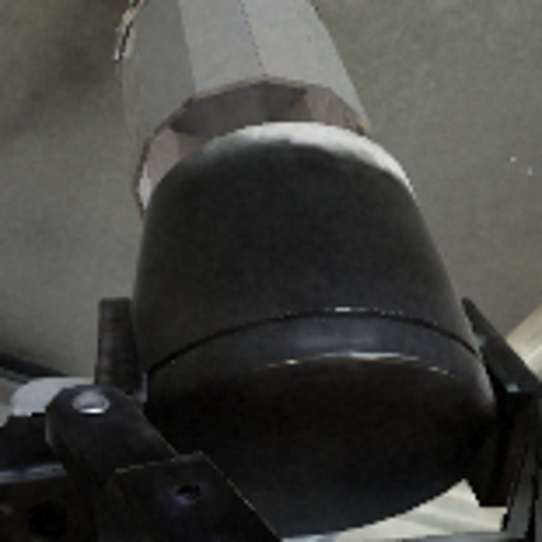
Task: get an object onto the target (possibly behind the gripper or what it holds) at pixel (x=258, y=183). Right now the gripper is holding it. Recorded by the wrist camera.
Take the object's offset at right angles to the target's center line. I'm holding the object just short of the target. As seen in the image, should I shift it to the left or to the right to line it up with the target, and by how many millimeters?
To the left, 2.0 mm

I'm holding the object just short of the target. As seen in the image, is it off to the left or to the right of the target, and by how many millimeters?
To the right, 2.0 mm

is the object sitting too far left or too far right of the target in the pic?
too far right

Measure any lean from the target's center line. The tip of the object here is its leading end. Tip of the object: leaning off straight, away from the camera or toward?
Toward

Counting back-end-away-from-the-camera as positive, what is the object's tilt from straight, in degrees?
6.4 degrees

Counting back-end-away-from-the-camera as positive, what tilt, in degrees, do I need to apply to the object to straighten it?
-6.4 degrees

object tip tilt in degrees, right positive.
6.0

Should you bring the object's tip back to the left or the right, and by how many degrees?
The left, 6.0°
